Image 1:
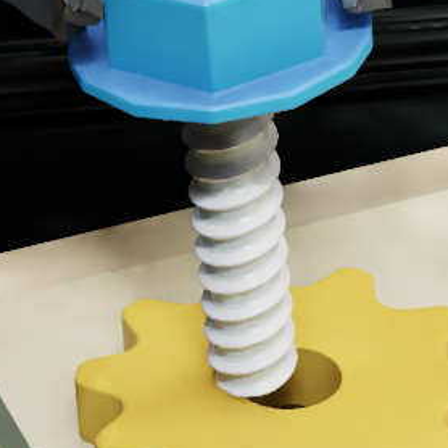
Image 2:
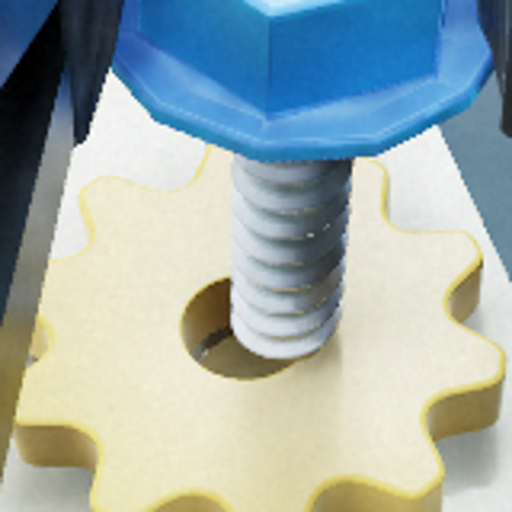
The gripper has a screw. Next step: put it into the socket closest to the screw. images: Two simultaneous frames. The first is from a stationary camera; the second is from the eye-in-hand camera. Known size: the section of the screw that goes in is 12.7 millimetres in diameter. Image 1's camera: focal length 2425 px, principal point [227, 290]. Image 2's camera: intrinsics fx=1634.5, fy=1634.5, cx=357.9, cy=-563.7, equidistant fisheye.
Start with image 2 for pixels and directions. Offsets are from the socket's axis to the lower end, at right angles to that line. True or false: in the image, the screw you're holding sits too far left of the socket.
False

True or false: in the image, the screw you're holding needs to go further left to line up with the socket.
True

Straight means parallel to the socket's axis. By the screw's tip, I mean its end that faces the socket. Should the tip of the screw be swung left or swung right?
It should be swung right.

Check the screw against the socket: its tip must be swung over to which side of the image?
Right

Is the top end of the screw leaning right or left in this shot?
Right.
